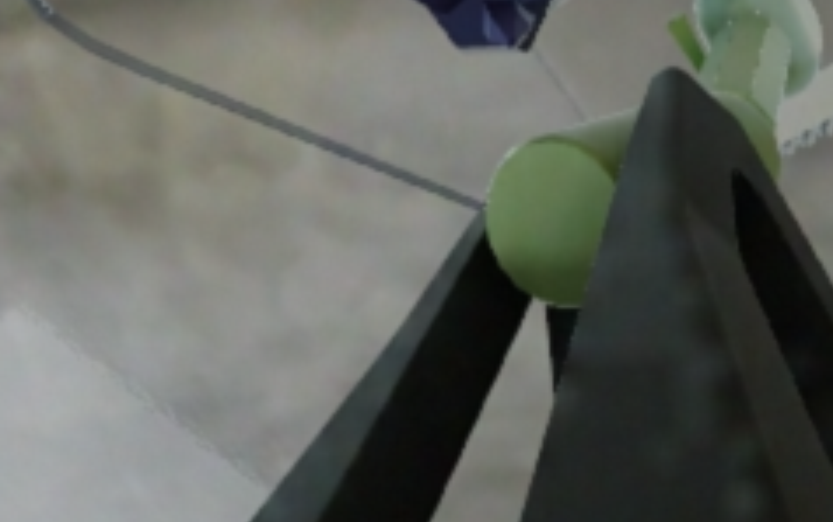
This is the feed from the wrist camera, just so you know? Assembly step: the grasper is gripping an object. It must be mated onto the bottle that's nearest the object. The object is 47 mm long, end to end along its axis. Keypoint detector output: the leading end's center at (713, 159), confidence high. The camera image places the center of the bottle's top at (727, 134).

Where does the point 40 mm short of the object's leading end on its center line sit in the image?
(585, 210)
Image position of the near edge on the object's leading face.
(736, 94)
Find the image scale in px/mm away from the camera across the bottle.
5.6
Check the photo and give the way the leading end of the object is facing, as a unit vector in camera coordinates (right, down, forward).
[0.48, -0.06, 0.87]
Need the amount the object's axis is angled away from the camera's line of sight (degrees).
22.4°
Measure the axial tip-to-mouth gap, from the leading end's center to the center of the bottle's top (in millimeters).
14.8 mm
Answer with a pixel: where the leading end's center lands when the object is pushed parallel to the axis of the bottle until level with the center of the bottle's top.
(724, 121)
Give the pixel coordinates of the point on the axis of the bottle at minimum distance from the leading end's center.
(716, 173)
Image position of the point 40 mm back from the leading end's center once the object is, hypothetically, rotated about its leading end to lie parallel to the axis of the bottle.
(667, 311)
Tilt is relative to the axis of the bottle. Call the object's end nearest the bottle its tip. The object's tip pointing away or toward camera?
away
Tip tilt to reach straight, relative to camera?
11.2° toward the camera.
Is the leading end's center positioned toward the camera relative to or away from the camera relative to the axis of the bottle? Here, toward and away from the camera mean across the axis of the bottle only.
toward
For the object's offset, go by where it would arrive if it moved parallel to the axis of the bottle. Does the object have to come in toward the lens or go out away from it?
out
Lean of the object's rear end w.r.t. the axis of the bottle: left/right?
left
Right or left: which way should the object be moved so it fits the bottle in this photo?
right
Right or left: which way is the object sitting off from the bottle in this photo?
left
